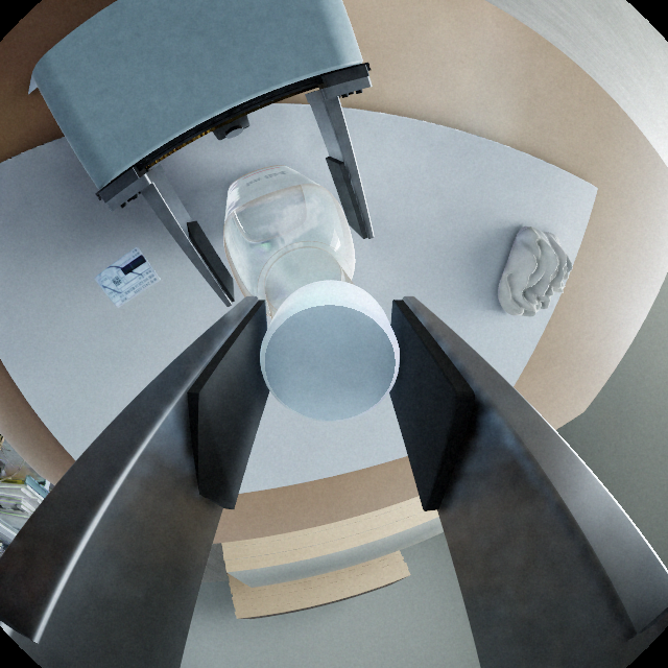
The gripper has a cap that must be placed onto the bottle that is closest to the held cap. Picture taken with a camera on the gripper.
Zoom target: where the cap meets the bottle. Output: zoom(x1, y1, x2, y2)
zoom(220, 240, 410, 430)
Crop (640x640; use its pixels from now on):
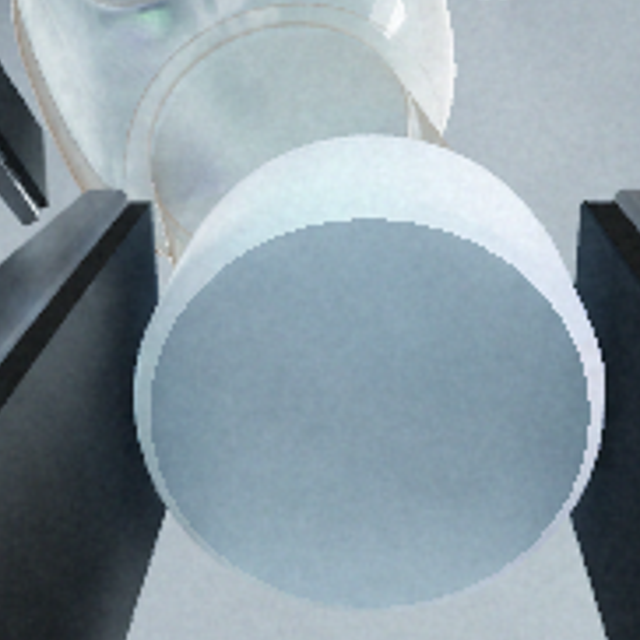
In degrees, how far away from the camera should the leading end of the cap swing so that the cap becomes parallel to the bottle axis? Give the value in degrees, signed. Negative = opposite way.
-21
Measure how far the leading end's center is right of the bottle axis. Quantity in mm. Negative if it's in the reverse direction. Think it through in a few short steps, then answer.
Leading end at (371, 328), bottle at (329, 247)
Gap along the axis ≈ 14.1 mm
Pushed straight on, it lands at (333, 248)
Its miss has a component of 2.3 px right
Scale that way ≈ 9.52 px/mm
Offset = 2.3 / 9.52 = 0.2 mm
Final answer: +0.2
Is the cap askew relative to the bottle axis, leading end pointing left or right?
Right
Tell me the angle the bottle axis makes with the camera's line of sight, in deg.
36 deg
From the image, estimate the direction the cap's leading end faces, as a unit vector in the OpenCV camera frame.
[0.00, -0.38, 0.93]
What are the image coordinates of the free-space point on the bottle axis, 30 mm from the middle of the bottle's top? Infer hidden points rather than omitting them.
(421, 441)
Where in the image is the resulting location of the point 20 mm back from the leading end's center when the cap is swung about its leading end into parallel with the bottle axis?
(441, 476)
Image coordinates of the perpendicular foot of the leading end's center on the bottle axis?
(367, 327)
